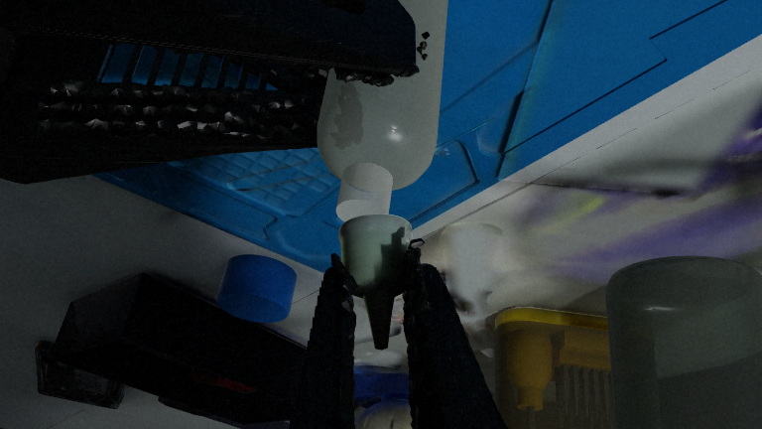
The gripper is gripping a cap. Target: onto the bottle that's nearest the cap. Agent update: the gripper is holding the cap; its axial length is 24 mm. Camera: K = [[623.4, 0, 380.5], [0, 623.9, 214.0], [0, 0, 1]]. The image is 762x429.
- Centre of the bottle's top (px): (361, 214)
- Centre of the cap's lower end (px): (375, 230)
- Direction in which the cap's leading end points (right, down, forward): [-0.06, -0.89, 0.45]
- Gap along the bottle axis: 3.9 mm
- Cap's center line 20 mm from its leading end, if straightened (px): (362, 323)
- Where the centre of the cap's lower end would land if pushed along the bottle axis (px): (377, 214)

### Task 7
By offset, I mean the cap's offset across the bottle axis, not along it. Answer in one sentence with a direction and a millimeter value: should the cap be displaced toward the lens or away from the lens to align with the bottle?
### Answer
It should be displaced 0.9 mm away from the lens.

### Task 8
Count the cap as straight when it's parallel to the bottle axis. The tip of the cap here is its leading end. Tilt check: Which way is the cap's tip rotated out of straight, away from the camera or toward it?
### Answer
The tip is rotated 5° toward the camera.

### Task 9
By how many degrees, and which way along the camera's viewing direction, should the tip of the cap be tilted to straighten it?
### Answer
5° away from the camera

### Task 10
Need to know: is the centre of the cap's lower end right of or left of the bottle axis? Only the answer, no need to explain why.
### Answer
Right

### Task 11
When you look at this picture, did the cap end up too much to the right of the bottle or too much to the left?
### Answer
right

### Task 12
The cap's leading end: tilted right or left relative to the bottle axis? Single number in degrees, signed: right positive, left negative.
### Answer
-10
